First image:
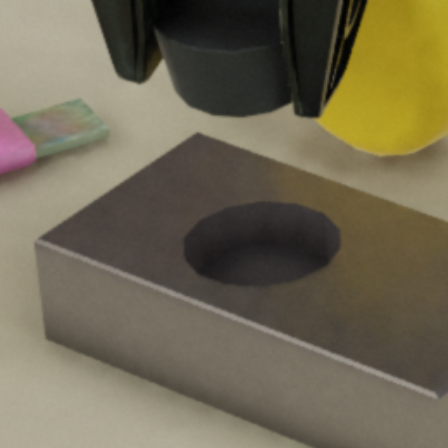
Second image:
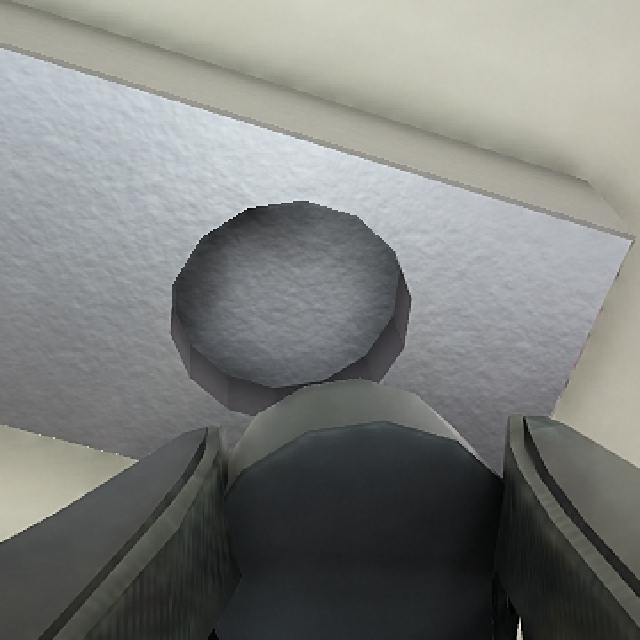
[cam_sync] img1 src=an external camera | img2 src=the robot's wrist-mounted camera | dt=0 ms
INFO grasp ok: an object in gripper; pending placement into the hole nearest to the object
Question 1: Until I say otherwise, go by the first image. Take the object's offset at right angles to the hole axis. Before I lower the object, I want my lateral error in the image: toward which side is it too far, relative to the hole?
The left.
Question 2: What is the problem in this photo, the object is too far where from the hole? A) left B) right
A
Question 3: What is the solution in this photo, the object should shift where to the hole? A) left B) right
B
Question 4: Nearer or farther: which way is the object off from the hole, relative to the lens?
Farther
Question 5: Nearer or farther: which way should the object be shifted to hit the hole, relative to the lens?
Nearer
